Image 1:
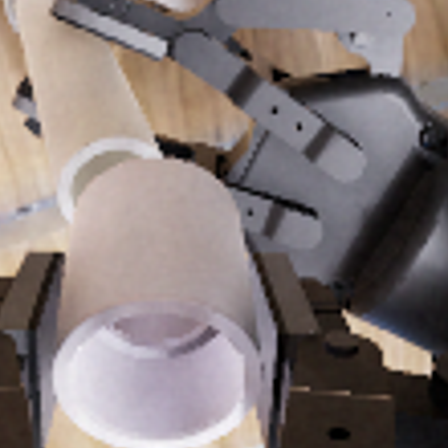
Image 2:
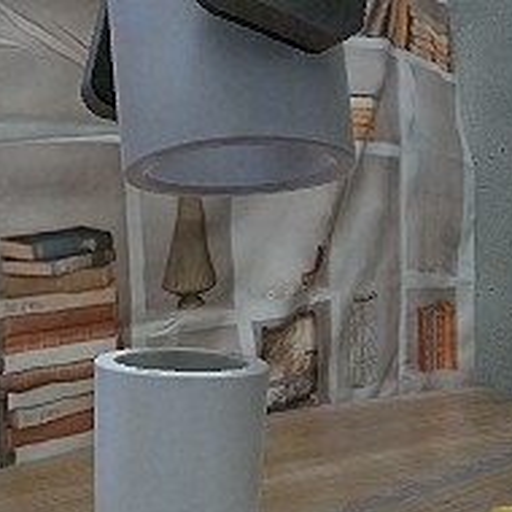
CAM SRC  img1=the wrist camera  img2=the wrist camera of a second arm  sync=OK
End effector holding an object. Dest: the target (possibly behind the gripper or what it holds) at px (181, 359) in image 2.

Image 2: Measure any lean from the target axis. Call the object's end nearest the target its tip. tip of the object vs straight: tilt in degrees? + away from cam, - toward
-9.8°

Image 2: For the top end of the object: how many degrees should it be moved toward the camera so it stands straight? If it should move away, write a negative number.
+9.8°

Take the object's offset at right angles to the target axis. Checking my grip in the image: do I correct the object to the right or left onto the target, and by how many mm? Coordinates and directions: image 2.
Left, 8 mm

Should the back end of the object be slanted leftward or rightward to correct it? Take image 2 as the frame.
It should be slanted rightward.

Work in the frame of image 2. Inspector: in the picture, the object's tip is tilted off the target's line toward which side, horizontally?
Right
